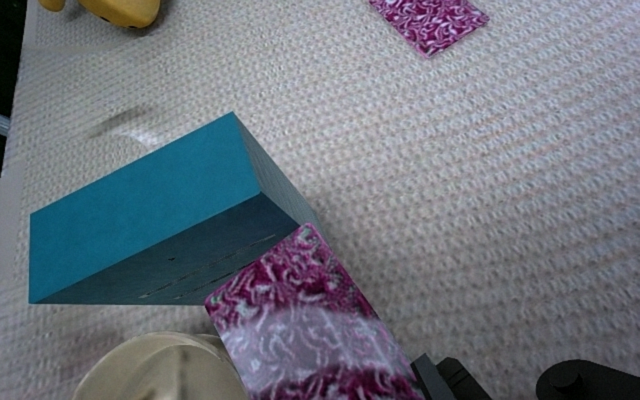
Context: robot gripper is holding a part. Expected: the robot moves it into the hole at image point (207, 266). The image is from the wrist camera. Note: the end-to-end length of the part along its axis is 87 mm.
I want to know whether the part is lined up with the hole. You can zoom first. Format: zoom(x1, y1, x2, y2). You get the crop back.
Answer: zoom(60, 60, 400, 400)
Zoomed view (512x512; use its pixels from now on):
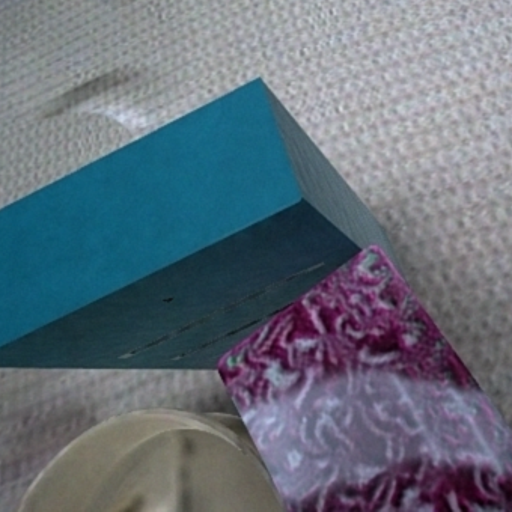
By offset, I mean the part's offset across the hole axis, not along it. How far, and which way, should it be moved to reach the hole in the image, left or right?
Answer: 19.7 mm left
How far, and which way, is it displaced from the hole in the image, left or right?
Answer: 19.7 mm right
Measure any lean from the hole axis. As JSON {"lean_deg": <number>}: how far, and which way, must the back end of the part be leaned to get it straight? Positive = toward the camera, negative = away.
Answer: {"lean_deg": -4}
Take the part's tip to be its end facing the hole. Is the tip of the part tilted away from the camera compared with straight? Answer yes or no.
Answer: yes
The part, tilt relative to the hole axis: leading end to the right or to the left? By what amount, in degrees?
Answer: 12 degrees left
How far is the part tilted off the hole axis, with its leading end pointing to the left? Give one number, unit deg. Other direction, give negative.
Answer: 12
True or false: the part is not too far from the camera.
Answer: True
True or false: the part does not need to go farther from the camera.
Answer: False
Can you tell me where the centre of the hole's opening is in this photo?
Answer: (221, 311)
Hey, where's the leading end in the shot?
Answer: (295, 301)
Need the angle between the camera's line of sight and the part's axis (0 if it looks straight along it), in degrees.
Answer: 71
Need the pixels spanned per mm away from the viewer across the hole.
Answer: 1.1
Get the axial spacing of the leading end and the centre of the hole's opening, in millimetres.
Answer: 5.7
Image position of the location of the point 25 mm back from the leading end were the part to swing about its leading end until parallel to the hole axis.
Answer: (322, 389)
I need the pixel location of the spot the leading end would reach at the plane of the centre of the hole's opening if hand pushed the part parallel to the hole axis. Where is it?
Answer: (289, 283)
